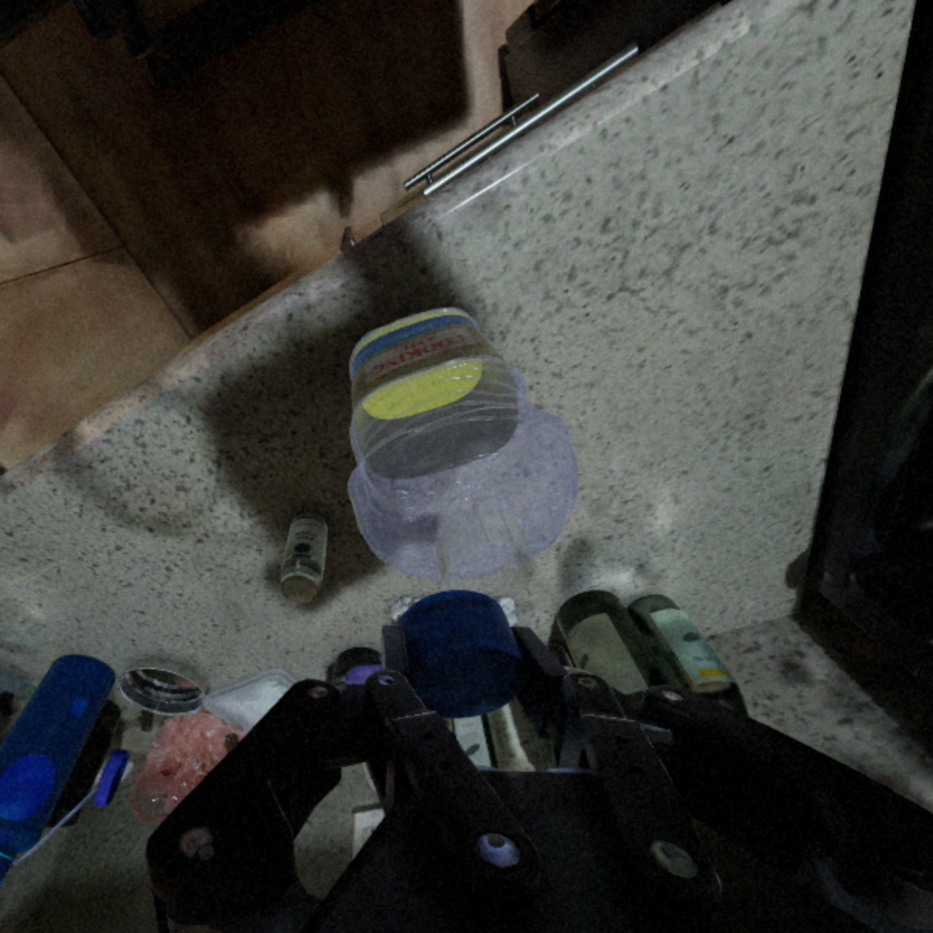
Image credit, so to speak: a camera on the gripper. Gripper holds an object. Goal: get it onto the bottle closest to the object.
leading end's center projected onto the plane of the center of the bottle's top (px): (444, 599)
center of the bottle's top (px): (489, 577)
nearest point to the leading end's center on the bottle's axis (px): (498, 605)
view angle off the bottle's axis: 45.0°
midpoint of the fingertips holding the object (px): (452, 647)
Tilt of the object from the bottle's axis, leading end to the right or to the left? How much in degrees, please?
1.5° left
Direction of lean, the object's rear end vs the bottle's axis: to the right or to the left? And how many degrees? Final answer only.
1.5° right
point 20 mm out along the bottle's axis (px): (501, 615)
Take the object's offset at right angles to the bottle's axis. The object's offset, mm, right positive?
-19 mm
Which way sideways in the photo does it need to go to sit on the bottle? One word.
right
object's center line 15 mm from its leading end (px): (457, 659)
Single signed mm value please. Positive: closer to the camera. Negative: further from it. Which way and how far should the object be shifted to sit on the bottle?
6
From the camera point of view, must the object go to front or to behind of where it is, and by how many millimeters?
To front, 6 mm
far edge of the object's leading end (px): (459, 658)
